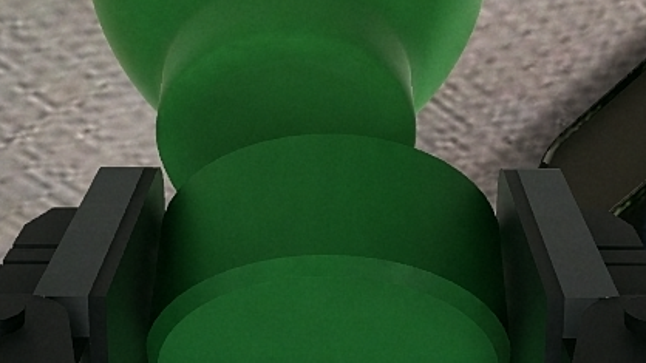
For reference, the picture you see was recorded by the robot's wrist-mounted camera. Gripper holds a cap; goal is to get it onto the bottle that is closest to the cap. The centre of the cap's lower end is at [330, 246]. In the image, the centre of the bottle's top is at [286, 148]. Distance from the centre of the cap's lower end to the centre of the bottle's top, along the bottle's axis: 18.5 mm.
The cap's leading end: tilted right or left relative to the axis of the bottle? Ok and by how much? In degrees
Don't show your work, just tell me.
Right, 2°
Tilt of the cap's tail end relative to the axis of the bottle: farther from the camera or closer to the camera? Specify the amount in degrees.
Farther, 11°
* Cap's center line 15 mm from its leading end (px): [328, 356]
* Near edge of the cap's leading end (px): [331, 133]
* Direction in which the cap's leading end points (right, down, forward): [0.00, -0.70, 0.72]
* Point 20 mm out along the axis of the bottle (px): [284, 255]
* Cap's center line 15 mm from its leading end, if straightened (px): [332, 340]
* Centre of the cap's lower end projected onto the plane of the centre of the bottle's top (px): [328, 148]
